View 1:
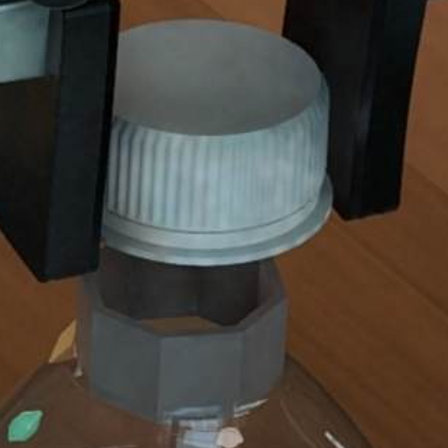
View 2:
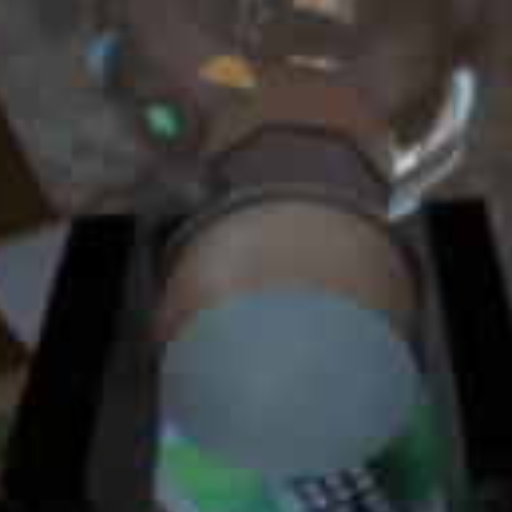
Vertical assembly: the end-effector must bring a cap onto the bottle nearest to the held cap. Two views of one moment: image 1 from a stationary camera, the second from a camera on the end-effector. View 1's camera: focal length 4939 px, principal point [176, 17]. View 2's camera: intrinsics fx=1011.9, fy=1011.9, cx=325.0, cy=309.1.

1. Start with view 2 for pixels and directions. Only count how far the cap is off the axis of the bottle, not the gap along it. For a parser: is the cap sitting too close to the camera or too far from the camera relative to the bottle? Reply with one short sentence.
It is too far from the camera.
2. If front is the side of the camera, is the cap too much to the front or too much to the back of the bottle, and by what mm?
Too much to the back, 3.2 mm.
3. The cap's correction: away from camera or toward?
Toward the camera.
